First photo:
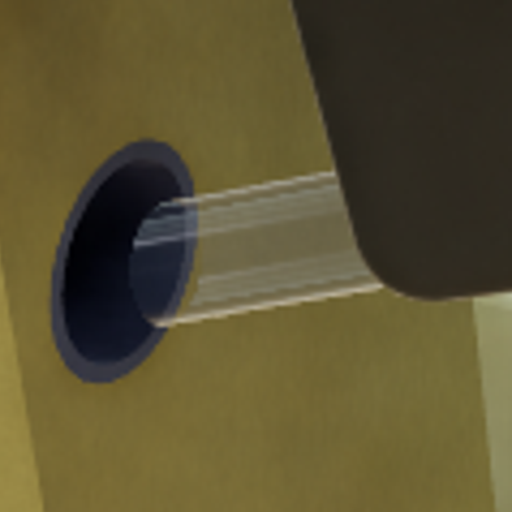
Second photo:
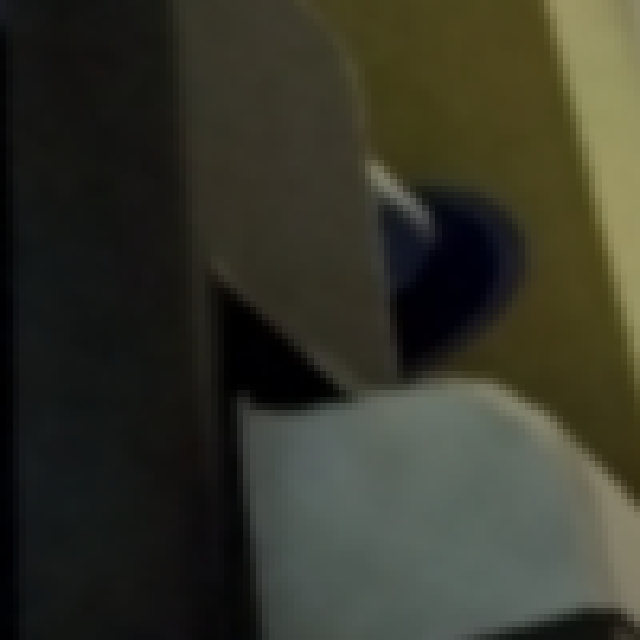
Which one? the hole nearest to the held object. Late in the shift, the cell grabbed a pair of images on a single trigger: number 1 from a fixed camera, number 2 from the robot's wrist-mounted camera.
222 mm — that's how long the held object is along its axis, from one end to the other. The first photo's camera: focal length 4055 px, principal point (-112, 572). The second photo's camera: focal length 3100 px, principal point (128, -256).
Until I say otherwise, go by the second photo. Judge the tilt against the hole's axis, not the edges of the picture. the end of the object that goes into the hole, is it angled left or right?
right
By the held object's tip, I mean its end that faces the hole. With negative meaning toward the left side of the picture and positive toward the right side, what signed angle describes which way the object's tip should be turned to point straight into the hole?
-10°
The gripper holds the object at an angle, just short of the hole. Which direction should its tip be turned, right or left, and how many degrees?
Left, 10 degrees
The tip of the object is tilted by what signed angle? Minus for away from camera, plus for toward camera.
-10°
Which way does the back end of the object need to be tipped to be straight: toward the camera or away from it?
The back end needs to be tipped away from the camera.
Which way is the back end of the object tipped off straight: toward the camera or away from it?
The back end is tipped toward the camera.
